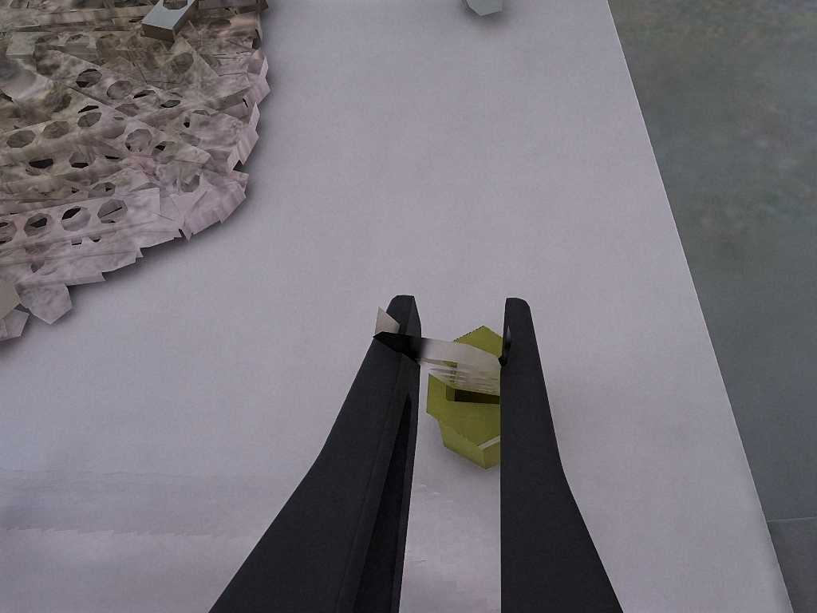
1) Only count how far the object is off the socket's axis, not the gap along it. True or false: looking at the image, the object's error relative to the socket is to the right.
True
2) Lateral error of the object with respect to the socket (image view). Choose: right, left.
Right
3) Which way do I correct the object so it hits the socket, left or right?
left
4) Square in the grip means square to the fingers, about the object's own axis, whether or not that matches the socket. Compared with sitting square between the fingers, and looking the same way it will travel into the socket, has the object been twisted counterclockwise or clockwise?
clockwise
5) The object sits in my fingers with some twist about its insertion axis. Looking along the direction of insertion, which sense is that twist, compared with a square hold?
Clockwise
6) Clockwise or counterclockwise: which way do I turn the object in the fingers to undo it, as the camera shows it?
counterclockwise
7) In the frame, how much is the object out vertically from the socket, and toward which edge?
1 mm, toward the top edge
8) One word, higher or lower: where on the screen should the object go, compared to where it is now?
lower
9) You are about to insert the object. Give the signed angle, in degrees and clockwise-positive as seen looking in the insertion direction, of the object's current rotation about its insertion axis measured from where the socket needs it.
+6°
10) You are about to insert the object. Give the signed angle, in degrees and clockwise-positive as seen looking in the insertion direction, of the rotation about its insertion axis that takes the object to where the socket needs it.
-6°
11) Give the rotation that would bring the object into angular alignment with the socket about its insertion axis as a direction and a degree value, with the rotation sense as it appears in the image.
anticlockwise 6 deg
